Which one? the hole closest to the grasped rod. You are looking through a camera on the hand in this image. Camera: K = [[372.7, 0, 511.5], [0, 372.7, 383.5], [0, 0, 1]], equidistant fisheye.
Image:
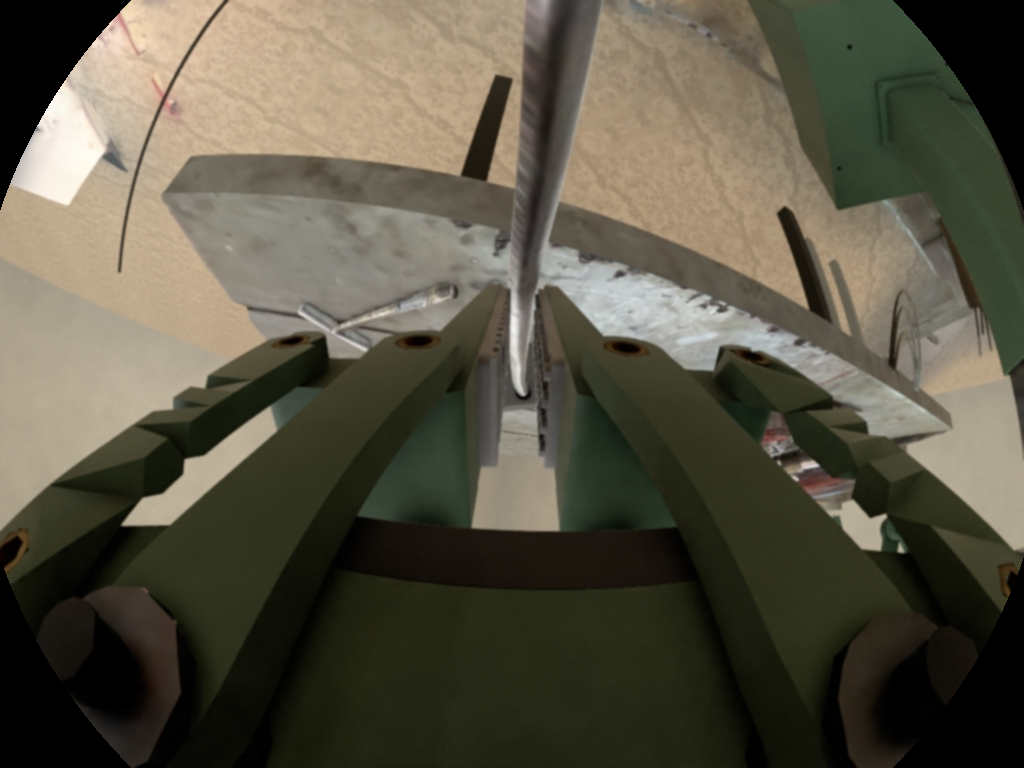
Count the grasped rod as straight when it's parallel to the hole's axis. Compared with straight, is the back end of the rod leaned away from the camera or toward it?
Toward the camera

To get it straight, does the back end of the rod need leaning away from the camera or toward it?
Away from the camera

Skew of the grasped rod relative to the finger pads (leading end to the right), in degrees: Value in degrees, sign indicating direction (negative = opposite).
0

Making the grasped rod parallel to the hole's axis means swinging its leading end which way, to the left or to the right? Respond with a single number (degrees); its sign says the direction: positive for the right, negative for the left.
0

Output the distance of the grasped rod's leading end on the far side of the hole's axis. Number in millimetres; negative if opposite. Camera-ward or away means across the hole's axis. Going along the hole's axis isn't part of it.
0.8
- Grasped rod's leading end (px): (522, 390)
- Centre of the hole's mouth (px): (523, 392)
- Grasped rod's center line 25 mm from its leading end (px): (523, 386)

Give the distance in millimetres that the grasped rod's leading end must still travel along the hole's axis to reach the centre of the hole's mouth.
Can't tell exactly from this far: probably 0 to 11 mm. A closer look would help.
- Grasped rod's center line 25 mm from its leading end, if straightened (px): (522, 381)
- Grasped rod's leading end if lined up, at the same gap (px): (523, 391)
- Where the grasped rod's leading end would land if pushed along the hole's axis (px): (522, 391)
